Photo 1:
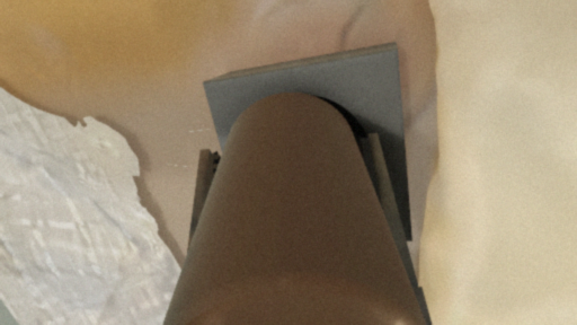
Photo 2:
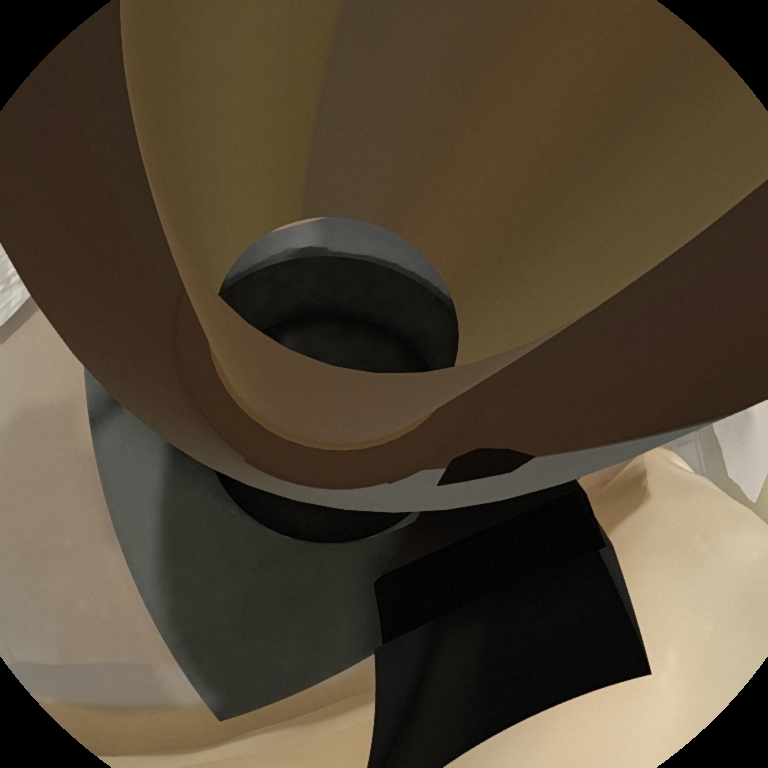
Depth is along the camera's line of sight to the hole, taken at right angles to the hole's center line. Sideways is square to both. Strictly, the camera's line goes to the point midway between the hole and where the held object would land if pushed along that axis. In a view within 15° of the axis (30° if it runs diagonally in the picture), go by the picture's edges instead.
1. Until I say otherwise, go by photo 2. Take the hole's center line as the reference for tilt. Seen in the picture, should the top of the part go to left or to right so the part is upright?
left

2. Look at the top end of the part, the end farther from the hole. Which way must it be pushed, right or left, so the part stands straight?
Left

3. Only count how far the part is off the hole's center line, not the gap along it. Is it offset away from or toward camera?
Away

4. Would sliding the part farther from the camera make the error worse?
Yes

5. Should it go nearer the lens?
Yes

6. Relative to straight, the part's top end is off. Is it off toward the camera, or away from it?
toward

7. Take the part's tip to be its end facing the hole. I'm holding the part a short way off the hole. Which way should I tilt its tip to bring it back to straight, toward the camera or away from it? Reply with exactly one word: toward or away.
toward

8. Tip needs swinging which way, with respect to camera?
Toward the camera.

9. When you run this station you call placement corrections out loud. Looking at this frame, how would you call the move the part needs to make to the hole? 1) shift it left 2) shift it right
1
